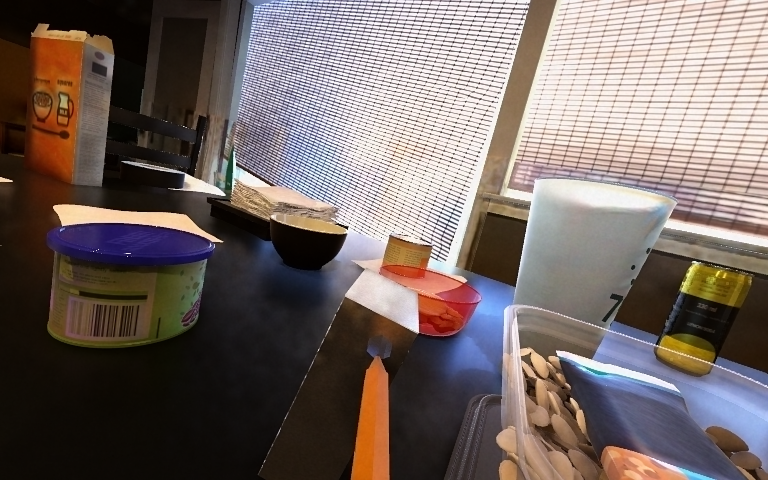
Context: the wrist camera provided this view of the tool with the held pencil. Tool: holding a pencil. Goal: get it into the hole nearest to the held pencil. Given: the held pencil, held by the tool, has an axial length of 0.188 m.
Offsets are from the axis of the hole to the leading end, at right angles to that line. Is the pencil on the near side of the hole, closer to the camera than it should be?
No

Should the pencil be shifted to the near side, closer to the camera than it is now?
Yes

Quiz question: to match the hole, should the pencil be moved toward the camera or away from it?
Toward it

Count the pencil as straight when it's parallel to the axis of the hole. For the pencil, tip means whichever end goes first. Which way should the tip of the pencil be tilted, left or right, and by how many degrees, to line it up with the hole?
Right, 5 degrees

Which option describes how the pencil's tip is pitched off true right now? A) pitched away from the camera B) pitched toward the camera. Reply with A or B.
A
